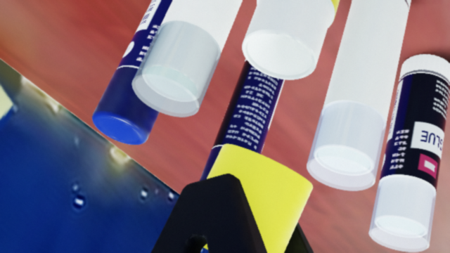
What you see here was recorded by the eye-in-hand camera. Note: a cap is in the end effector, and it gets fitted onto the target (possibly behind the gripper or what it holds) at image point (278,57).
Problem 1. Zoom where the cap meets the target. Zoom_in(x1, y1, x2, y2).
zoom_in(170, 0, 420, 250)
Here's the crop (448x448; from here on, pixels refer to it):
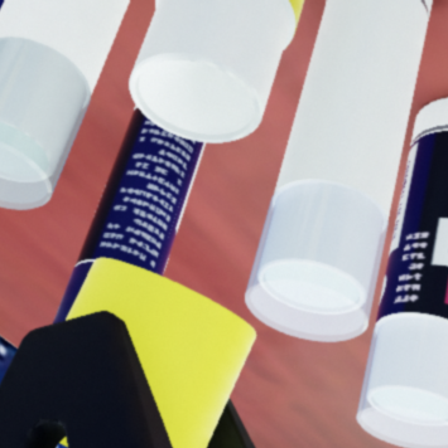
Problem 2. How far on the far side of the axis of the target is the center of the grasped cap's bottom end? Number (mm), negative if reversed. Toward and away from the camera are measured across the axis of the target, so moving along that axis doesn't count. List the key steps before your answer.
Leading end at (175, 297), target at (194, 102)
Gap along the axis ≈ 35.4 mm
Pushed straight on, it lands at (235, 105)
Its miss has a component of 9.3 px towards the camera
Scale that way ≈ 3.75 px/mm
Offset = 9.3 / 3.75 = 2.5 mm
Answer: -2.5
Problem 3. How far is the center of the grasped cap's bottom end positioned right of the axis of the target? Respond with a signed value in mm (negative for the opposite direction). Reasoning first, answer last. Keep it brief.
Leading end at (175, 297), target at (194, 102)
Gap along the axis ≈ 35.4 mm
Pushed straight on, it lands at (235, 105)
Its miss has a component of 39.9 px right
Scale that way ≈ 6.24 px/mm
Offset = 39.9 / 6.24 = 6.4 mm
Answer: 6.4
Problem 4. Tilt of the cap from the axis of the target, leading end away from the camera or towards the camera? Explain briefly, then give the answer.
If it were straight, the cap would be seen about 65° from end-on
It's seen about 82° from end-on
Its rear end leans 82 - 65 = 17° away from the camera, so its leading end points towards the camera
Answer: towards
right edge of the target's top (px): (261, 122)
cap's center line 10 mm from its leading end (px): (145, 361)
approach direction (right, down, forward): [0.31, -0.83, 0.46]
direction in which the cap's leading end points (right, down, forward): [0.43, -0.88, 0.18]
